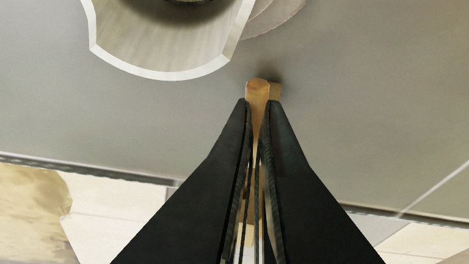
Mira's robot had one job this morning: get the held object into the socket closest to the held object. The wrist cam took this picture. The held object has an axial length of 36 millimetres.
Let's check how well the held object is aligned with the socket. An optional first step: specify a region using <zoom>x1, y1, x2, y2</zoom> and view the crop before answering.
<zoom>200, 80, 320, 200</zoom>
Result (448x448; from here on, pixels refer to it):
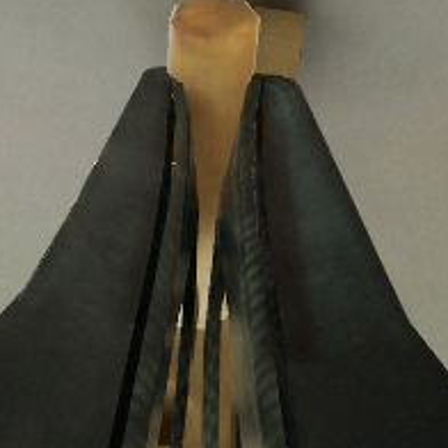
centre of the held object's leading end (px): (194, 307)
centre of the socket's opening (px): (152, 410)
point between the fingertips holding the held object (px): (205, 131)
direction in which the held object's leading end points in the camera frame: [-0.01, 0.72, 0.69]
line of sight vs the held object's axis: 41°
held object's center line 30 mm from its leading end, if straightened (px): (215, 94)
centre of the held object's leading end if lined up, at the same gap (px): (157, 326)
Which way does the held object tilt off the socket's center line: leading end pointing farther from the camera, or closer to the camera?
closer
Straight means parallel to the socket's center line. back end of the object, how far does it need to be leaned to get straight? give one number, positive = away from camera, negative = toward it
-5°
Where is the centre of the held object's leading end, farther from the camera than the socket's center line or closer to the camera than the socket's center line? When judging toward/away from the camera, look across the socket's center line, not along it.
farther
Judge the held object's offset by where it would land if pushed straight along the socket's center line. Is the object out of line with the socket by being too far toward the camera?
No
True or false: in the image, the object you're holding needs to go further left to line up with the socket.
True
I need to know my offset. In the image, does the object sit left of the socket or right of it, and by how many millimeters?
Right of it, 4 mm
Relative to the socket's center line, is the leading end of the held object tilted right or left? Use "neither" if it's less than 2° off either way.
neither
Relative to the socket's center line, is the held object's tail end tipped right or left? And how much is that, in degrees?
left, 1°
